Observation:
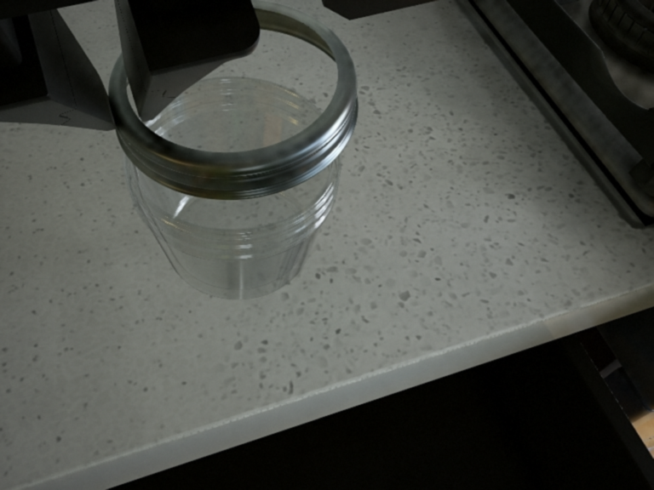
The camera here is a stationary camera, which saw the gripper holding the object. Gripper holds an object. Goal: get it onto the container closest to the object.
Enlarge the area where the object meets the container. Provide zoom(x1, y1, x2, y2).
zoom(40, 20, 420, 400)
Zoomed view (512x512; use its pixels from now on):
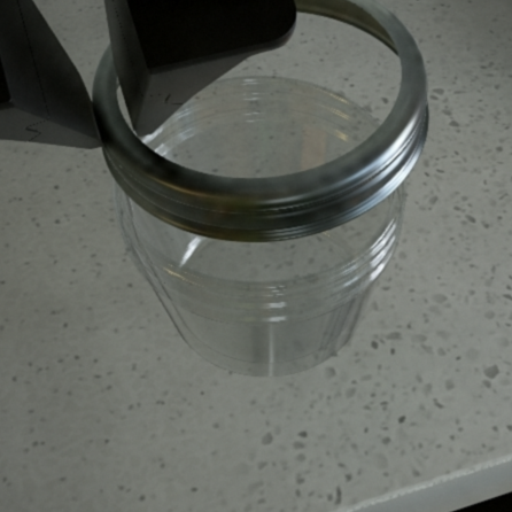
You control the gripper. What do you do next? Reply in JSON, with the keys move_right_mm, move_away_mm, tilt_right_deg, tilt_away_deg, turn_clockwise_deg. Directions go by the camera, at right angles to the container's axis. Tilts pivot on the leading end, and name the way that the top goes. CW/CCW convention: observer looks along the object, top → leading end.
{"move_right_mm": -2.2, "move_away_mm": -7.9, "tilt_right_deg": 4, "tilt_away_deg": 1, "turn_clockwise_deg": 0}
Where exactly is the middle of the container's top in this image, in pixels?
(262,169)
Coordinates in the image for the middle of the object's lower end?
(266,113)
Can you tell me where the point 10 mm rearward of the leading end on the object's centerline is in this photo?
(262,86)
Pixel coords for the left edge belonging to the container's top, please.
(112,173)
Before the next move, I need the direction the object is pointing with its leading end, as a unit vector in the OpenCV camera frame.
[-0.02, 0.53, 0.85]
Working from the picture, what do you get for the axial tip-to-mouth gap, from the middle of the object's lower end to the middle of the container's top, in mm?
13.8
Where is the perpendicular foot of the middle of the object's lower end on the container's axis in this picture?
(259,134)
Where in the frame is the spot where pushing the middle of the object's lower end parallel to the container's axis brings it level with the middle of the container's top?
(268,149)
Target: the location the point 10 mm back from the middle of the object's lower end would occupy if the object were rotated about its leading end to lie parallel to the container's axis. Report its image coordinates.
(265,85)
